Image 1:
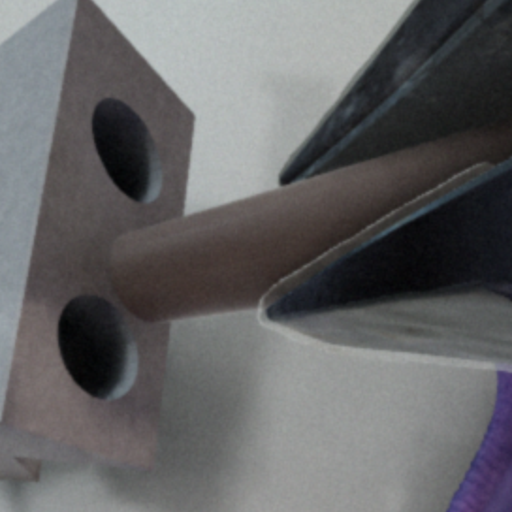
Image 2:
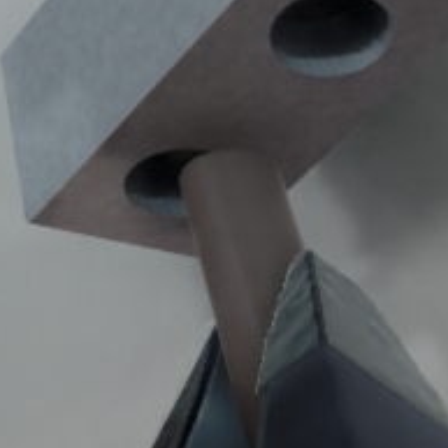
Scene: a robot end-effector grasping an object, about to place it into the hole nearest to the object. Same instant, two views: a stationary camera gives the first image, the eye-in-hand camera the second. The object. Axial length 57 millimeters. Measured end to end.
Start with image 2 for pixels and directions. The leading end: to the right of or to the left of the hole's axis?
Right
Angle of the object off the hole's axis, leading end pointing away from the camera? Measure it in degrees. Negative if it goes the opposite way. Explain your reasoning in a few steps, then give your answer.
Leading end at (230, 176)
20 mm back along its center line: (268, 301)
If it were straight, that would be at (271, 301)
The difference has a component of 0.7 px nearer to the camera
At about 3.81 px/mm, that's 0.7 / 3.81 = 0.2 mm
Its tail end leans asin(0.2 / 20) = 1° that way, so its leading end points further from the camera
=> 1
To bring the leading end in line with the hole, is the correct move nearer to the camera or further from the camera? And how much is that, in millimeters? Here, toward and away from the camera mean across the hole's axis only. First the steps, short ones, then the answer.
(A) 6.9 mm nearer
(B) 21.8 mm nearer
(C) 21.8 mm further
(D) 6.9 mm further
Image 2: leading end at (230, 176), hole at (184, 184)
Image 1: leading end at (140, 280), hole at (100, 347)
Let g be the gap along the axis, d the offset away from image 2's camera, and s the offset to the right in image 2
s ≈ 6.6 mm
In image 2 it looks 0.9 mm out along the axis: 0.82 g + 0.57 d - 0.01 s = 0.9
In image 1 it looks -9.1 mm across the axis (down is positive): 0.9 d - 0.44 s = -9.1
Solving: g = 6.0 mm, d = -6.9 mm
=> D
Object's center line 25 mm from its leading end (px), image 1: (339, 237)
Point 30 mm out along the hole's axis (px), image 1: (328, 324)
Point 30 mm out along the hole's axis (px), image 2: (237, 370)
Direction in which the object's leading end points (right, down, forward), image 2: [-0.25, -0.67, 0.69]
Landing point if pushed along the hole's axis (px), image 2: (219, 143)
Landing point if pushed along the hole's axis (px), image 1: (106, 287)
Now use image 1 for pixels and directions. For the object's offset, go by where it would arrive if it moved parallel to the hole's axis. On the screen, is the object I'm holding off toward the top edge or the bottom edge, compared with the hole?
top
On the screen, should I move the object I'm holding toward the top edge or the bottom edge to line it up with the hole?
bottom
